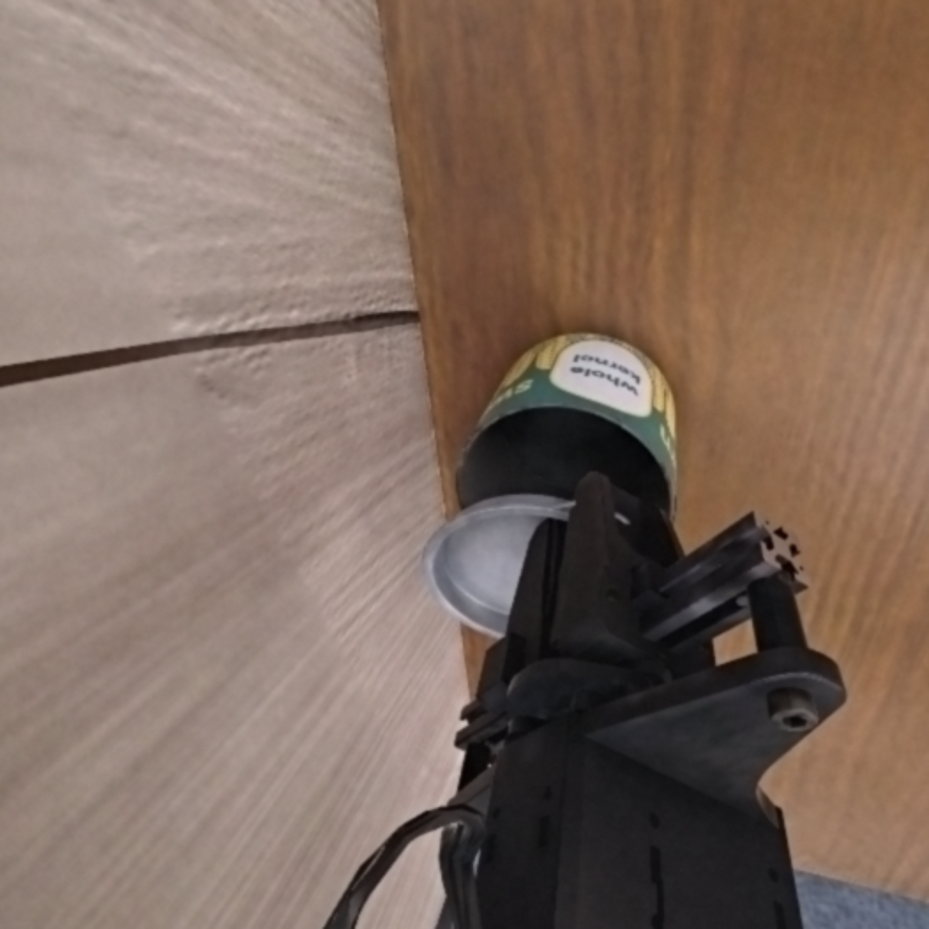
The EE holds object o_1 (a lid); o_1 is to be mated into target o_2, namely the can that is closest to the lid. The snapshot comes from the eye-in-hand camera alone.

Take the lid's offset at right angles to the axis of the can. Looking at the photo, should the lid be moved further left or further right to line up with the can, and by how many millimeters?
Further right, 1.6 mm
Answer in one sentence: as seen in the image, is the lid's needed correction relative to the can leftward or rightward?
Its needed correction is rightward.
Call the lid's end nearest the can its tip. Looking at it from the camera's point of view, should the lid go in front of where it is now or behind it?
front
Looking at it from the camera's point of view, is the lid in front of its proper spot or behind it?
behind
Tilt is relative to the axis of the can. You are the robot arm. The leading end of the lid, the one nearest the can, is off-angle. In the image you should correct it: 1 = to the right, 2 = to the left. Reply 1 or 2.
1
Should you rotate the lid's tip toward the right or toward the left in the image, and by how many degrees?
Toward the right, 7°
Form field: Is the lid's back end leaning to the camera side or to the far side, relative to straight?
The back end leans 8° to the far side.
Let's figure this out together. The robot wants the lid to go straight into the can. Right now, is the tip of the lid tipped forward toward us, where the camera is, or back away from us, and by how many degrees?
Forward toward us, 8 degrees.
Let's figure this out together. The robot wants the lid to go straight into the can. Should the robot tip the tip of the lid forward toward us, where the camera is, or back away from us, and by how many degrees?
Back away from us, 8 degrees.
